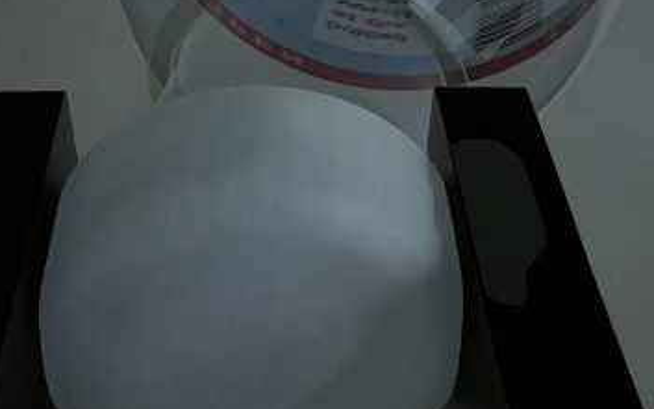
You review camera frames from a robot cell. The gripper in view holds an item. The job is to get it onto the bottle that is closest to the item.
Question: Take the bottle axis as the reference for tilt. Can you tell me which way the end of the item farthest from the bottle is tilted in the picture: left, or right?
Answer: Right
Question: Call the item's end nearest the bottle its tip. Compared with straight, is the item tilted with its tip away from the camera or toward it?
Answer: It's tilted with its tip away from the camera.
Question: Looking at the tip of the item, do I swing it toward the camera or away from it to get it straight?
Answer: Toward
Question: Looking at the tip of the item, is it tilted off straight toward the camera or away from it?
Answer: Away
